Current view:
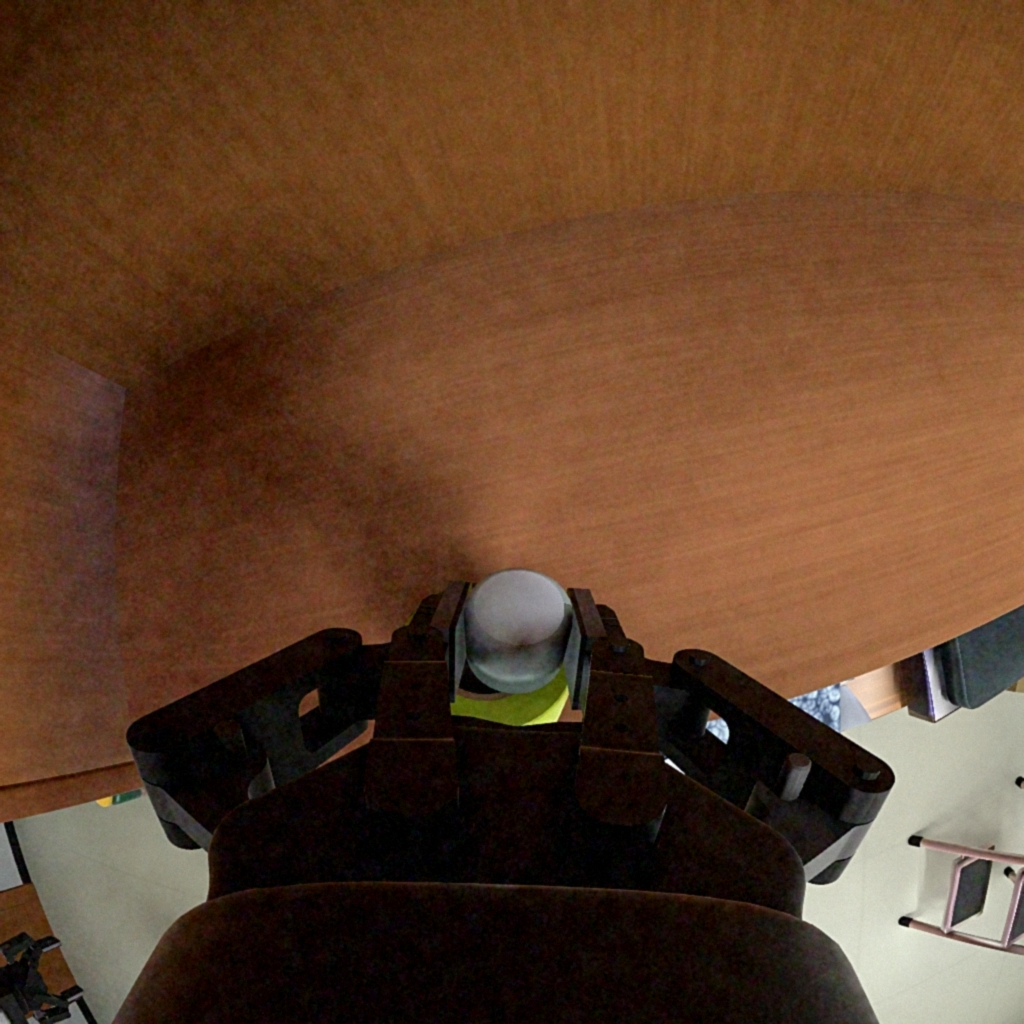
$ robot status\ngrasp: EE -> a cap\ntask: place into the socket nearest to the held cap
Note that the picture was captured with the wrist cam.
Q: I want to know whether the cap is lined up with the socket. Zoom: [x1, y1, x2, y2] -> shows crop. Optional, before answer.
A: [380, 510, 670, 800]
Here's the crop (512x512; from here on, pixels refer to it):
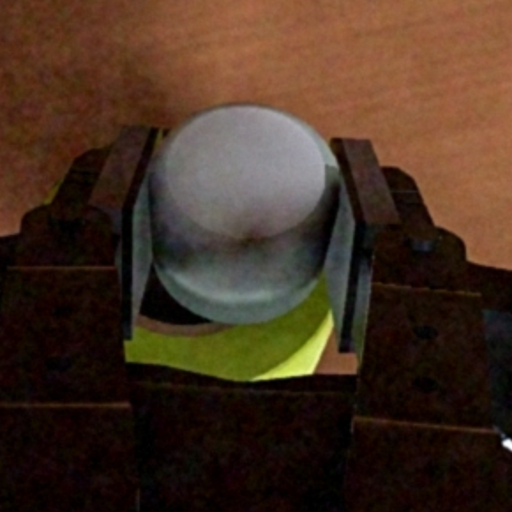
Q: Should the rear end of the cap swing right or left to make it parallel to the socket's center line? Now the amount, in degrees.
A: 0.5 degrees right
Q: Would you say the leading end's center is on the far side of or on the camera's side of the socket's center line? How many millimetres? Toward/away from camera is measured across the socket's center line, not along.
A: 1 mm to the camera's side
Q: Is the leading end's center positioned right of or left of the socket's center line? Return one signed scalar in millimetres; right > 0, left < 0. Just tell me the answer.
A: 9
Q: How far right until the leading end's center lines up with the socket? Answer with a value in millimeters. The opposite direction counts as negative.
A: -9
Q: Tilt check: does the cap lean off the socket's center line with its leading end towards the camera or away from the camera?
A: Away
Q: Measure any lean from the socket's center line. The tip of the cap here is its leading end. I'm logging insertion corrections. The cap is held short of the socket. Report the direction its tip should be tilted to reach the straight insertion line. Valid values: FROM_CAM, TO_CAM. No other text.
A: TO_CAM
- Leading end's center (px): [238, 245]
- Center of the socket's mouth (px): [185, 248]
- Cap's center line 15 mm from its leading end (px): [243, 200]
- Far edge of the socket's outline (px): [191, 178]
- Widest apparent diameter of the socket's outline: 174 px
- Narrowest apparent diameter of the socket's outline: 146 px
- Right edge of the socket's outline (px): [272, 253]
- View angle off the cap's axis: 30.0 degrees
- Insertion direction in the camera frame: [-0.05, 0.73, 0.68]
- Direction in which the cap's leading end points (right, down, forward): [-0.04, 0.71, 0.70]
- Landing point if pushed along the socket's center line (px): [237, 256]
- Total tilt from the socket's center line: 1.8 degrees
